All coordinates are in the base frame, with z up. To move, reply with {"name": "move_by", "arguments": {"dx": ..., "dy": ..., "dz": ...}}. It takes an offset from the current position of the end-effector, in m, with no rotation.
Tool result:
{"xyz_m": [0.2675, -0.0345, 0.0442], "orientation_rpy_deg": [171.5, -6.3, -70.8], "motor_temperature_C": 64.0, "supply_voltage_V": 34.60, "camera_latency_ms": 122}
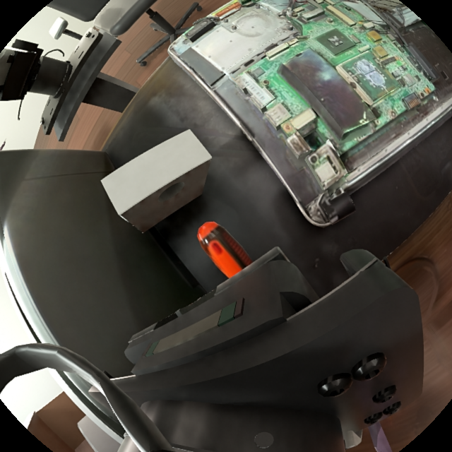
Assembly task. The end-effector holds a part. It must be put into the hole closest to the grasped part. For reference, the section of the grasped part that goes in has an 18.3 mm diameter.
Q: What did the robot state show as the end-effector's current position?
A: [0.2675, -0.0345, 0.0442]
